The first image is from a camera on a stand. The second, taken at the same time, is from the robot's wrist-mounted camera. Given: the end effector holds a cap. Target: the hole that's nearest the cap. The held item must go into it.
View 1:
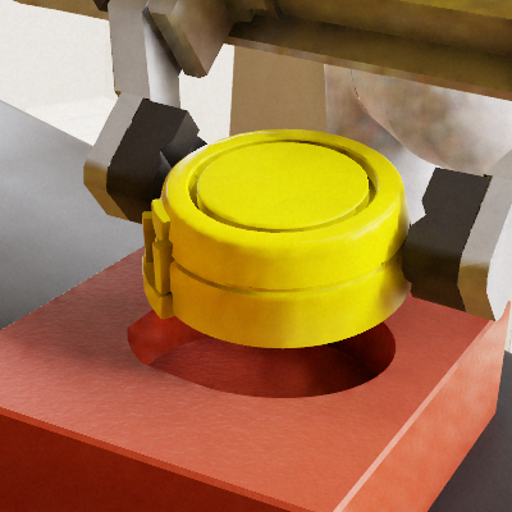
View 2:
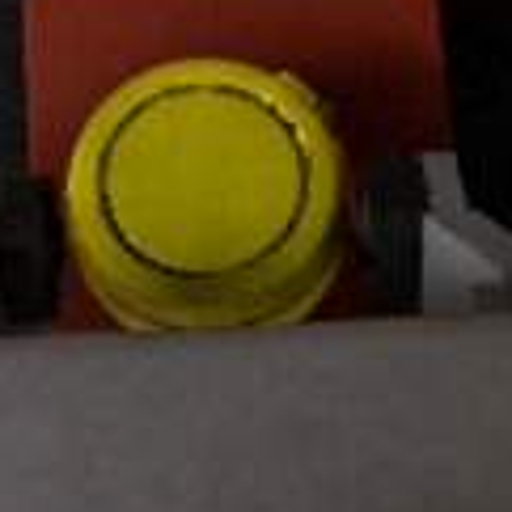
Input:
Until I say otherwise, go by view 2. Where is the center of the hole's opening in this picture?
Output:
(229, 221)
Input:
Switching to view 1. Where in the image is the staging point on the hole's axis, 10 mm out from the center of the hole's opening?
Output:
(265, 283)
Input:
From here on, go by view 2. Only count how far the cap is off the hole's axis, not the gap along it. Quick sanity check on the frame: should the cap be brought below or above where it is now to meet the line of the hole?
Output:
Above
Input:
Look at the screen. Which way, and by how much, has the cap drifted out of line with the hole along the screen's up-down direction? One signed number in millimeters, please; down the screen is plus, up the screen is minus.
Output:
+0.6 mm
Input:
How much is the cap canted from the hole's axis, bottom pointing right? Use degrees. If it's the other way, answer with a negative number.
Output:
0.8
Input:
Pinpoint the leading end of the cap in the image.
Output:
(215, 214)
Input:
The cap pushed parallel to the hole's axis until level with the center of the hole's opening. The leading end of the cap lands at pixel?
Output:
(217, 225)
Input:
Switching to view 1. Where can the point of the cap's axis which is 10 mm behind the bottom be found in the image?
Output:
(277, 225)
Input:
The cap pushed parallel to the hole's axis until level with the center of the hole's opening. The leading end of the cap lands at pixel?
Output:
(273, 337)
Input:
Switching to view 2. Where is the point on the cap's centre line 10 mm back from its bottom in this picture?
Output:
(211, 191)
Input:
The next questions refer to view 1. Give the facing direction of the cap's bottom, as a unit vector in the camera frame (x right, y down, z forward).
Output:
[0.01, 0.86, 0.51]
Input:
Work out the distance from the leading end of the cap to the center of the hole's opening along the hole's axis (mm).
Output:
12.0
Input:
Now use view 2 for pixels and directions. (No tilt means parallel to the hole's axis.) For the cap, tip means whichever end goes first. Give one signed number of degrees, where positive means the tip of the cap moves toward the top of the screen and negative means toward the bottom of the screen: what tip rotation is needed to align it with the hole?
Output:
11.3
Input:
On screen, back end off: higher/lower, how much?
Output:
Higher, 11.3°
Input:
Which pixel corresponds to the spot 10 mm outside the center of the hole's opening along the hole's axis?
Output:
(227, 212)
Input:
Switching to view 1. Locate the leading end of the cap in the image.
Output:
(278, 274)
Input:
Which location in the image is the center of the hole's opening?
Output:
(262, 335)
